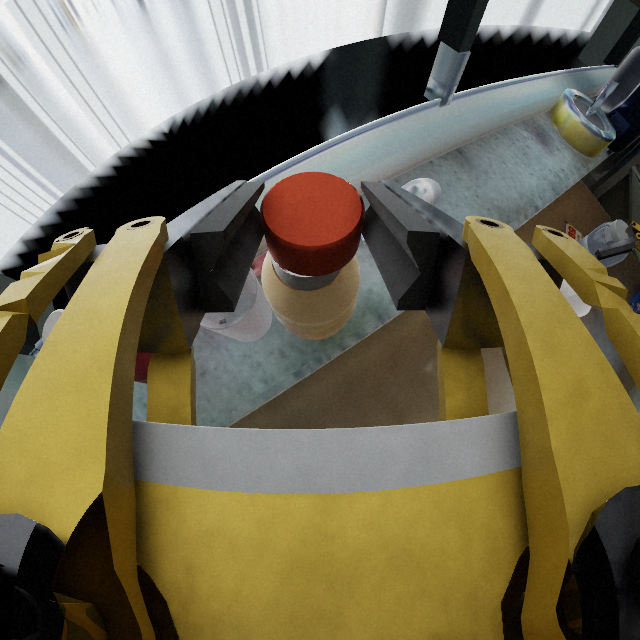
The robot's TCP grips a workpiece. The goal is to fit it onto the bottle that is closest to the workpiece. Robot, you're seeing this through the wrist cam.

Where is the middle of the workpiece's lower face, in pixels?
[313, 235]

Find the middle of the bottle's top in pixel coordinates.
[306, 242]

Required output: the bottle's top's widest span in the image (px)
78

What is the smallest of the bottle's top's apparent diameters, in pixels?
69

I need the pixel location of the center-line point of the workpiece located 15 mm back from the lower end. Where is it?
[312, 213]

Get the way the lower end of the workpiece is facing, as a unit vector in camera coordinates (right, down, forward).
[0.00, 0.33, 0.94]

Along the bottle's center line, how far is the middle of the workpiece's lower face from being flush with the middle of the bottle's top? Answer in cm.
1.05 cm

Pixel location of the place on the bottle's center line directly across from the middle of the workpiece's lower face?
[305, 231]

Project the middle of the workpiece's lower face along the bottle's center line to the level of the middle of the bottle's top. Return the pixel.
[313, 245]

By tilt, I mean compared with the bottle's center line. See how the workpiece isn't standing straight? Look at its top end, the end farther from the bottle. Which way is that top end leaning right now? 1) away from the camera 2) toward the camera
1

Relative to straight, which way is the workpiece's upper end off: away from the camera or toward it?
Its upper end is off away from the camera.

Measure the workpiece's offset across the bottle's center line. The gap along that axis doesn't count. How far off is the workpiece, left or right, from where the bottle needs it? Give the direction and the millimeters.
3.3 mm right

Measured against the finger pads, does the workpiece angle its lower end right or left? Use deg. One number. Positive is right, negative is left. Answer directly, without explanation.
1.3

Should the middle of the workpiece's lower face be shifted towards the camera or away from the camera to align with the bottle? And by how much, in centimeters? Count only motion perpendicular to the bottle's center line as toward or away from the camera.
0.19 cm away

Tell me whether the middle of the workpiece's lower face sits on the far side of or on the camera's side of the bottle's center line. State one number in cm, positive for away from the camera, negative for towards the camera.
-0.19

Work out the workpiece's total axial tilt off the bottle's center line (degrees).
8.1
